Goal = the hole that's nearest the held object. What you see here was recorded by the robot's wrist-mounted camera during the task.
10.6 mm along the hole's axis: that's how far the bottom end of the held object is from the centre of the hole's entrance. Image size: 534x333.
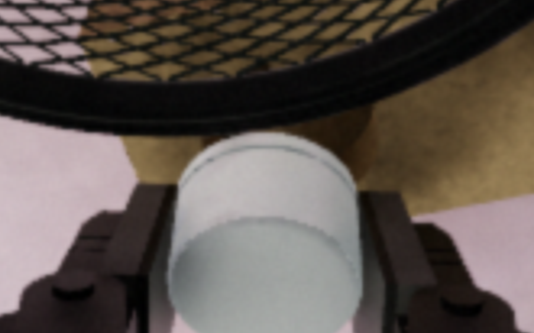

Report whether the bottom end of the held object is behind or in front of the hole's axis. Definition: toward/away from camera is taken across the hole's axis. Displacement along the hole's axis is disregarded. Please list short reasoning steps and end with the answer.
Leading end at (267, 203), hole at (290, 137)
Gap along the axis ≈ 10.6 mm
Pushed straight in, it lands at (268, 164)
Its miss has a component of 27.1 px away from the viewer
Scale that way ≈ 4.72 px/mm
Offset = 27.1 / 4.72 = 5.7 mm
So: Behind
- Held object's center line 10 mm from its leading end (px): (265, 247)
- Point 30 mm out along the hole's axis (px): (290, 260)
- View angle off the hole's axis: 36°
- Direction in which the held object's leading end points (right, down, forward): [0.03, -0.55, 0.84]
